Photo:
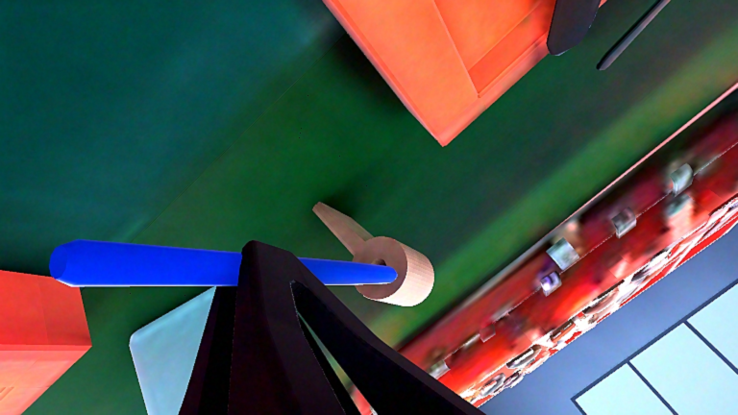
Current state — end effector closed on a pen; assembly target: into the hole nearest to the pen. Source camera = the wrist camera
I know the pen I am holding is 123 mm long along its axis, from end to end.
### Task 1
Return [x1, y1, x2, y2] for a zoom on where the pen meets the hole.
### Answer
[350, 230, 450, 330]
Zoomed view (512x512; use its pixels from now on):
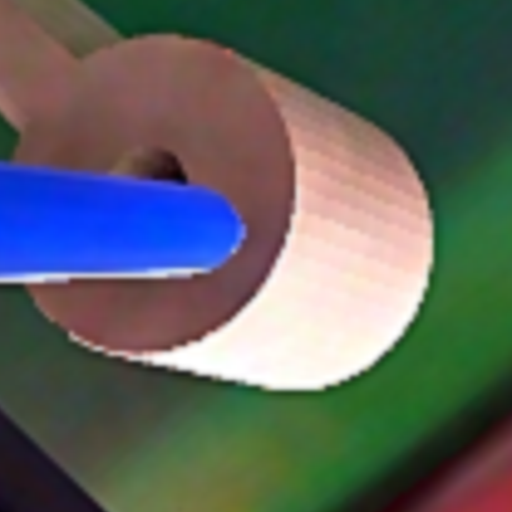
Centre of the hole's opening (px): [146, 191]
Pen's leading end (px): [226, 230]
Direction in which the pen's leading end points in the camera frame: [0.49, 0.15, 0.86]
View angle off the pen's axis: 26.3°
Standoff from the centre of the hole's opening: 2.9 mm
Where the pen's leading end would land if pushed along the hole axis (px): [241, 235]
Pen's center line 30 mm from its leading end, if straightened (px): [41, 166]
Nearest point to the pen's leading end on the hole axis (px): [130, 185]
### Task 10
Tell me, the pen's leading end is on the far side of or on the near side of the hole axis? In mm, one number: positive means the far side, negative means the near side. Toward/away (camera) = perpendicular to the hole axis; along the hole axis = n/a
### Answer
-9.4
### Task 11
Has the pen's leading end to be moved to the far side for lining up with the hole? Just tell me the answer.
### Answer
Yes
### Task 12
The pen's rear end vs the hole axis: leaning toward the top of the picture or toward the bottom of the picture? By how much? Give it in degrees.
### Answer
Down, 7.4°
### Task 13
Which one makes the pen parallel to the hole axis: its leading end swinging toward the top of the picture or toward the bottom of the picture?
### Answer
Down
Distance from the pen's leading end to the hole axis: 9.4 mm
